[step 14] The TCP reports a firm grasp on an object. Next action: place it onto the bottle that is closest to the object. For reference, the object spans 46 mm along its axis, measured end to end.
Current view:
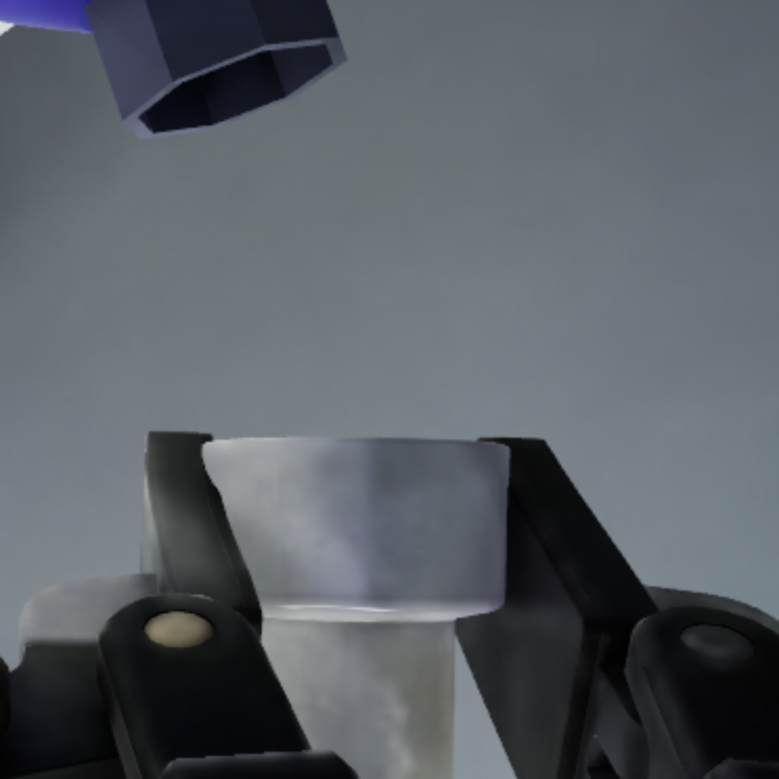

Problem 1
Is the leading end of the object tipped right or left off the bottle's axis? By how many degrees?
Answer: 19° right

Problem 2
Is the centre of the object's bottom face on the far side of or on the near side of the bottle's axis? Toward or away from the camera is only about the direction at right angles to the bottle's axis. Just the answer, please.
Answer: Far side

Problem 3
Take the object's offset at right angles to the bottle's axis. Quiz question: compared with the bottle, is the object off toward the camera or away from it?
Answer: Away from it

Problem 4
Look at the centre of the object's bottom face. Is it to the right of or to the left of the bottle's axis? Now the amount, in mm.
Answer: 0 mm
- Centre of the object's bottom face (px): x=353, y=444
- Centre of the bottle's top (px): x=236, y=90
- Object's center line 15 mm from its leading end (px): x=353, y=604
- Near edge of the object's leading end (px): x=350, y=436
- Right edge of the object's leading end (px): x=509, y=445
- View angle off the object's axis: 87°
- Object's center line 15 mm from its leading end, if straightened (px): x=405, y=596
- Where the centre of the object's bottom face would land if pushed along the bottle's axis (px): x=234, y=98
